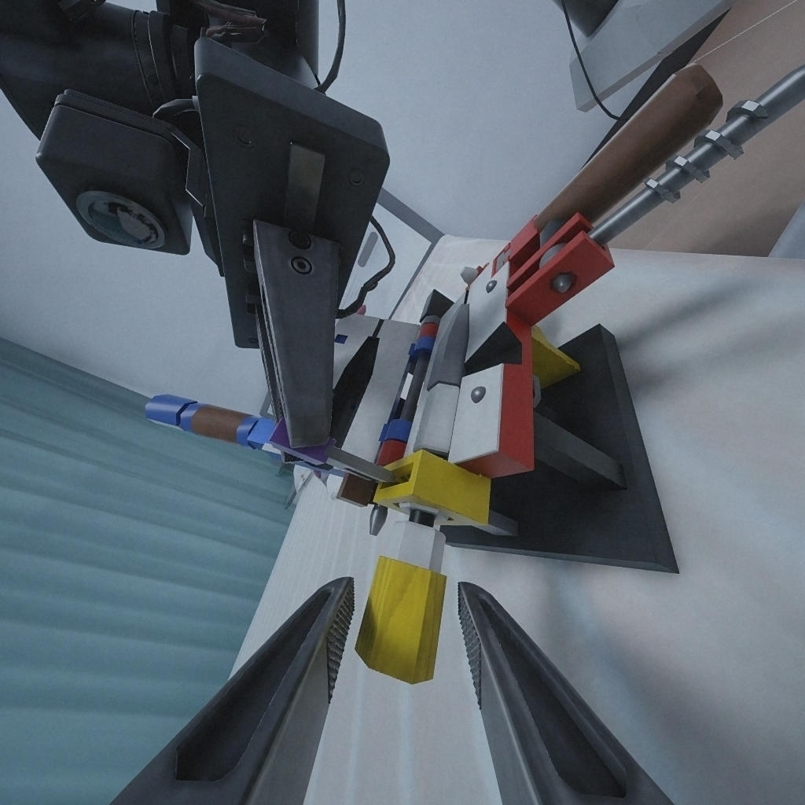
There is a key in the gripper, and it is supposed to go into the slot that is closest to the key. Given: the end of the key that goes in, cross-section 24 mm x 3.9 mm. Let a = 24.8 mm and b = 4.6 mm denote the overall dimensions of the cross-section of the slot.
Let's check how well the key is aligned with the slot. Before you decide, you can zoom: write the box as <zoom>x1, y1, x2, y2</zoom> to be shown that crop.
<zoom>230, 370, 450, 590</zoom>
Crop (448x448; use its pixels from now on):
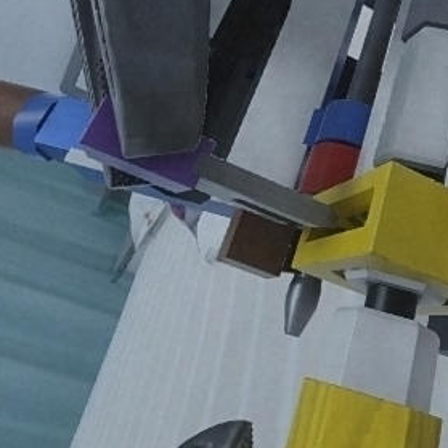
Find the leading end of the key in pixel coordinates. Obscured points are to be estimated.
(317, 221)
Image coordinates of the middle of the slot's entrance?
(336, 217)
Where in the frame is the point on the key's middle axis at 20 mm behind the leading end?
(219, 180)
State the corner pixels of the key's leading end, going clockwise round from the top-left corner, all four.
(300, 214), (342, 215), (337, 231), (295, 226)
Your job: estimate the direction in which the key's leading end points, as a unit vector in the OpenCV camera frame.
[0.85, 0.45, 0.27]
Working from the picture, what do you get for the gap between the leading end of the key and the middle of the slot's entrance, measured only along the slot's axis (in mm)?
0.8
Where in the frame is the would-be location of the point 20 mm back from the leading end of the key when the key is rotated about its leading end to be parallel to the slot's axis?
(219, 181)
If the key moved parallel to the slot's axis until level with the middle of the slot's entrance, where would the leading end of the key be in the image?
(320, 223)
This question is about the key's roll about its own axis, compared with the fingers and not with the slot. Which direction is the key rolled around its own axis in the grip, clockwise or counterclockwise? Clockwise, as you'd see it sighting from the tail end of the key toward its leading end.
clockwise
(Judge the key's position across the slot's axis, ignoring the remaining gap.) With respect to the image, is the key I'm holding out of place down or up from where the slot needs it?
down
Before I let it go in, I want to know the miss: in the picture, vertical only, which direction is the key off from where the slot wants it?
Down
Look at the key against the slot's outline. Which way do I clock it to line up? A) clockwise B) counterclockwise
B
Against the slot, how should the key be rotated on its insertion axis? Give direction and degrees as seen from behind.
Anticlockwise 9.7°
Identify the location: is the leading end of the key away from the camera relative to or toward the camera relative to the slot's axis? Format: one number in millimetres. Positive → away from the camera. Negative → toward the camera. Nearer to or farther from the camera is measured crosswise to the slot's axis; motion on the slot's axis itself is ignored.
6.6
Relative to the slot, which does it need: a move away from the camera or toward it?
toward
